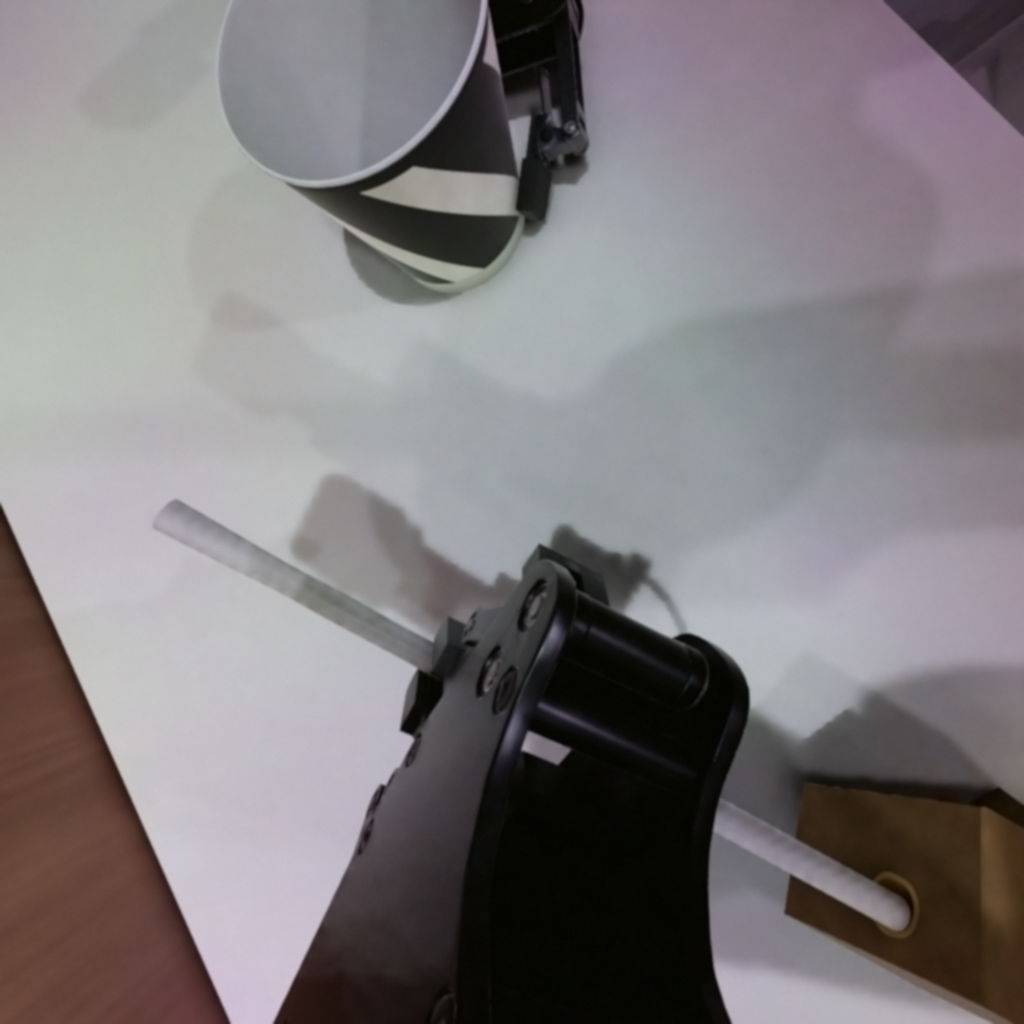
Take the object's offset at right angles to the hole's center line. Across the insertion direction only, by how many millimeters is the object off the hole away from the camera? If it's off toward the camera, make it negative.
-1.8 mm
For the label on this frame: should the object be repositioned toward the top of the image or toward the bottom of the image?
Top
